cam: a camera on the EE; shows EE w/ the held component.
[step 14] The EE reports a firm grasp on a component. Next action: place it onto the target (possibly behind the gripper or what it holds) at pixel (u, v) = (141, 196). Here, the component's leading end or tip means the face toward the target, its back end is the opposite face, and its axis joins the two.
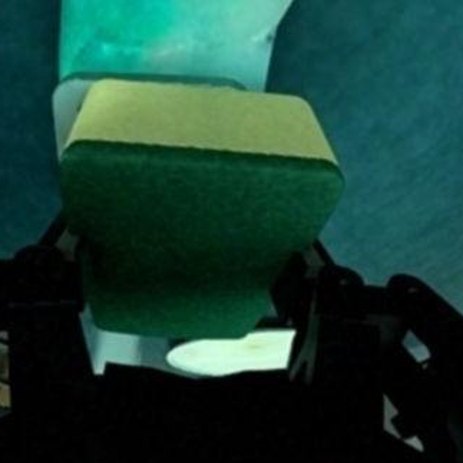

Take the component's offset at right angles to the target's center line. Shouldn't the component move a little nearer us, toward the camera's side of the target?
No
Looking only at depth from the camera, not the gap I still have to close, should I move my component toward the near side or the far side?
Toward the far side.
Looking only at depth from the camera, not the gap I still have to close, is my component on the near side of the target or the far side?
It's on the near side.
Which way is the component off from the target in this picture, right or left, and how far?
Right, 17.4 mm
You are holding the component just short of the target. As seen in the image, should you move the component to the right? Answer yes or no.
No
